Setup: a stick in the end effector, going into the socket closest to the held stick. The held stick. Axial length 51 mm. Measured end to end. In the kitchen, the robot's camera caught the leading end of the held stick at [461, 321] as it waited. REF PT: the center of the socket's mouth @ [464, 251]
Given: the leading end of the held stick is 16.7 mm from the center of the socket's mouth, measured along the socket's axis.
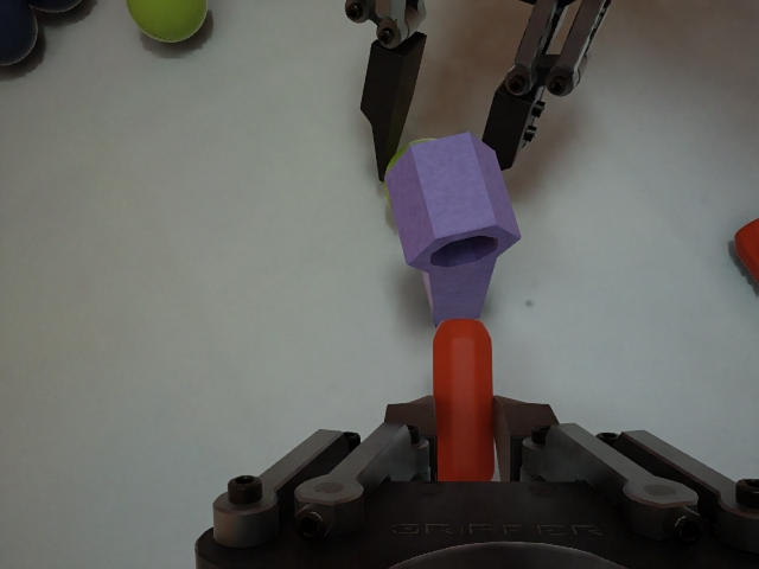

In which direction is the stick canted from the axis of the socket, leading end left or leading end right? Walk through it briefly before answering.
Leading end at [461, 321]
30 mm back along its center line: [463, 421]
If it were straight, that would be at [487, 417]
The difference has a component of 24.7 px left
At about 3.41 px/mm, that's 24.7 / 3.41 = 7.2 mm
Its back end leans asin(7.2 / 30) = 14° that way, so its leading end points right
=> Right
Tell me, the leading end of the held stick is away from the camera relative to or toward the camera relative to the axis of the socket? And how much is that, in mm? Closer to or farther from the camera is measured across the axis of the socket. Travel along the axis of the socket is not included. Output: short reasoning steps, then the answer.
Leading end at [461, 321], socket at [464, 251]
Gap along the axis ≈ 16.7 mm
Pushed straight in, it lands at [448, 271]
Its miss has a component of 14.5 px away from the camera
Scale that way ≈ 1.14 px/mm
Offset = 14.5 / 1.14 = 12.7 mm
=> Away, 12.7 mm
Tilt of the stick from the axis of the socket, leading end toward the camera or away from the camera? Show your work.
If it were straight, the stick would be seen about 74° from end-on
It's seen about 81° from end-on
Its back end leans 81 - 74 = 7° away from the camera, so its leading end points toward the camera
=> Toward
